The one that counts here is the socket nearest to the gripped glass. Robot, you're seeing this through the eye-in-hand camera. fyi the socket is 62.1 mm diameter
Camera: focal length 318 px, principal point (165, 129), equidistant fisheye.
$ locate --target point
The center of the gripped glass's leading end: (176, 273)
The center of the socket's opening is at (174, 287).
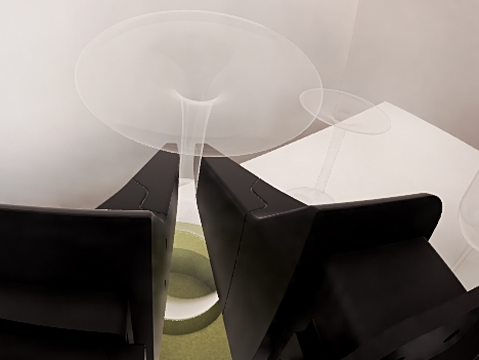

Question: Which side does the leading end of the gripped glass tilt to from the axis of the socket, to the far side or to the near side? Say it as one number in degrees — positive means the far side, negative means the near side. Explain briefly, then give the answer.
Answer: If it were straight, the gripped glass would be seen about 35° from end-on
It's seen about 20° from end-on
Its upper end leans 35 - 20 = 15° to the near side, so its leading end points to the far side
Final answer: 15

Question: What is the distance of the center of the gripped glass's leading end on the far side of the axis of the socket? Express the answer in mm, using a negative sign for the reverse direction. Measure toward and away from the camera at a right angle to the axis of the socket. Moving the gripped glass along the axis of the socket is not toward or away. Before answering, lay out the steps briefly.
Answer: Leading end at (176, 273), socket at (174, 287)
Gap along the axis ≈ 15.6 mm
Pushed straight in, it lands at (174, 288)
Its miss has a component of 0.7 px to the near side
Scale that way ≈ 1.41 px/mm
Offset = 0.7 / 1.41 = 0.5 mm
Final answer: -0.5
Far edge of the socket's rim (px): (178, 248)
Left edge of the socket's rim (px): (121, 281)
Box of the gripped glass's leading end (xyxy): [126, 230, 224, 320]
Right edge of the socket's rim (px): (227, 291)
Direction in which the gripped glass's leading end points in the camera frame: [-0.01, 0.72, 0.70]
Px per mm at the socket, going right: 1.7
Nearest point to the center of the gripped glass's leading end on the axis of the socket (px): (176, 272)
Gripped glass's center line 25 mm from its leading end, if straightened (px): (179, 244)
